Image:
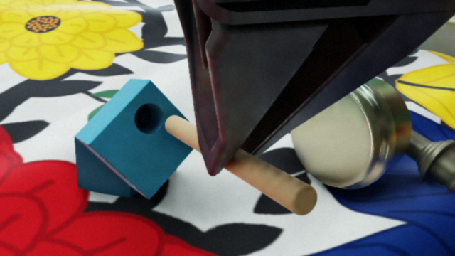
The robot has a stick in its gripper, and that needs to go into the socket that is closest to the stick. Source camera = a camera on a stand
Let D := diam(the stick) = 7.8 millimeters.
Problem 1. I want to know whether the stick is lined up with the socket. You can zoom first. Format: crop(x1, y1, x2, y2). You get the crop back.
crop(110, 50, 250, 190)
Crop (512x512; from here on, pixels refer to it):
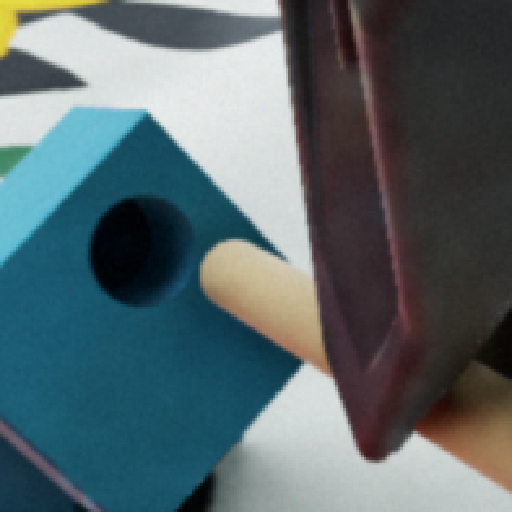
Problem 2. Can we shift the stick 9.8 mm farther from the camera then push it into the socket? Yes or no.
No. That move goes the wrong way. Swing the stick's tail end 6° up in the image, pivoting on its leading end. Move the stick 9.8 mm closer to the camera. Then push it straight in.
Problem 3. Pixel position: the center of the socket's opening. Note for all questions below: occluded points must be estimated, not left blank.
x=143, y=251
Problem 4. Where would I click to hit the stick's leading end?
x=230, y=272
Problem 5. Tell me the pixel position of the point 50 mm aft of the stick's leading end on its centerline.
x=439, y=393
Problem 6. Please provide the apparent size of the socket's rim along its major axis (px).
113 px
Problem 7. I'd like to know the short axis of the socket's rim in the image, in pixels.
107 px
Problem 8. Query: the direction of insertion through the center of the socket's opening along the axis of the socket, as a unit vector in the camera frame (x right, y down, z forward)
[-0.49, -0.11, 0.87]
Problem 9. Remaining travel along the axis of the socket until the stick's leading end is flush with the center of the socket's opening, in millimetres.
1.9 mm
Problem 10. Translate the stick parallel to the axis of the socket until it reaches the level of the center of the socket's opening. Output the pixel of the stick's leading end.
x=224, y=270
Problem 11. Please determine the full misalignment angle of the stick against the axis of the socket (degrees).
6°
